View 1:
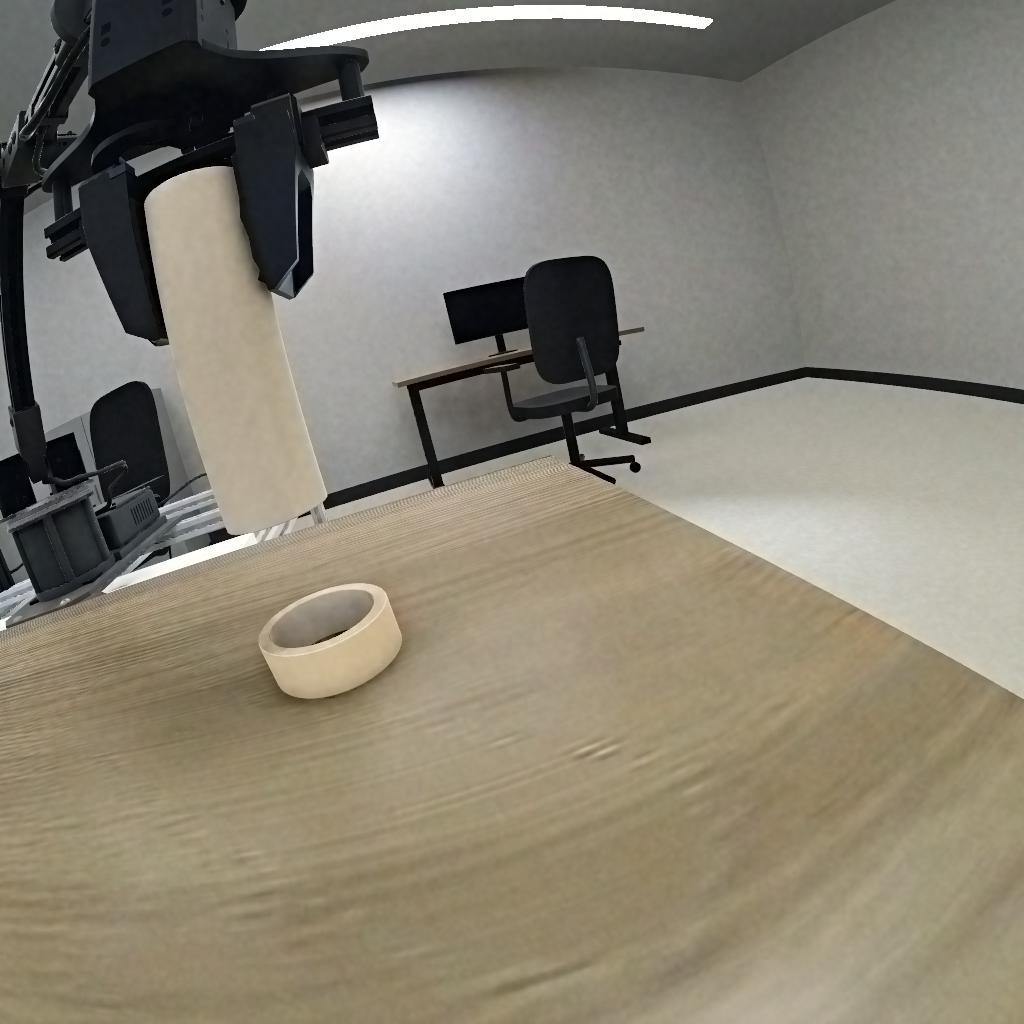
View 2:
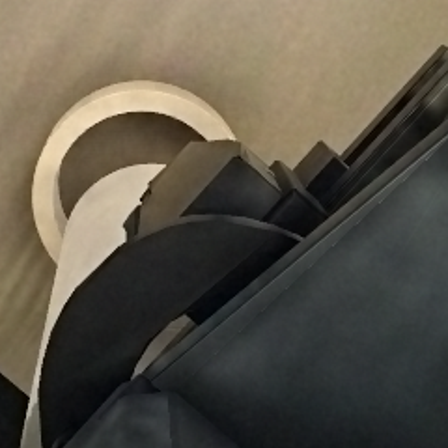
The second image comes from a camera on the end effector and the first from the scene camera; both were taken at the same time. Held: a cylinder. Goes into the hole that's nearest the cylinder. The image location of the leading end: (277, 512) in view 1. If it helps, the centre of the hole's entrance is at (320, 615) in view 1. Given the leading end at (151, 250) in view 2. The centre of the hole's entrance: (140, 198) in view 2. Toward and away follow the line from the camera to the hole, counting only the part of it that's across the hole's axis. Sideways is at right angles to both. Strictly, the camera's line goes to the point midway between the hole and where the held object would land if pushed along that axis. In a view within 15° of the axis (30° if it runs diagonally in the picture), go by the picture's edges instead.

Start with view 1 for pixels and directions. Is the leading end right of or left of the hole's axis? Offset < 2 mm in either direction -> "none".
none
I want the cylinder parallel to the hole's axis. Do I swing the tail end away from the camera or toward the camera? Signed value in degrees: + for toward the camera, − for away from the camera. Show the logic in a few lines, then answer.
If it were straight, the cylinder would be seen about 79° from end-on
It's seen about 78° from end-on
Its tail end leans 79 - 78 = 1° toward the camera, so its leading end points away from the camera
So: -1
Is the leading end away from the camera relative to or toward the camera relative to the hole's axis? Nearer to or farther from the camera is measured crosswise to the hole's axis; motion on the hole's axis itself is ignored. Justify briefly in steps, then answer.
Leading end at (277, 512), hole at (320, 615)
Gap along the axis ≈ 33.1 mm
Pushed straight in, it lands at (319, 620)
Its miss has a component of 3.6 px toward the camera
Scale that way ≈ 1.36 px/mm
Offset = 3.6 / 1.36 = 2.6 mm
So: toward
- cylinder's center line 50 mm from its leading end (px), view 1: (223, 330)
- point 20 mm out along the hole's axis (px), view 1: (296, 553)
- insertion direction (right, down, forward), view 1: [0.22, 0.92, 0.31]
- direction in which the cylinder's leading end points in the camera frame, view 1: [0.22, 0.92, 0.33]
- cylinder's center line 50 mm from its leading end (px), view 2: (155, 344)
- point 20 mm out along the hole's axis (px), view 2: (139, 221)
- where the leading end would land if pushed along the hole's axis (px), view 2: (151, 208)
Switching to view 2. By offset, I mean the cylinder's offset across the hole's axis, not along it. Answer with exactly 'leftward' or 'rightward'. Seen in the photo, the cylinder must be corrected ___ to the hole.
leftward
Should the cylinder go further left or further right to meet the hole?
left
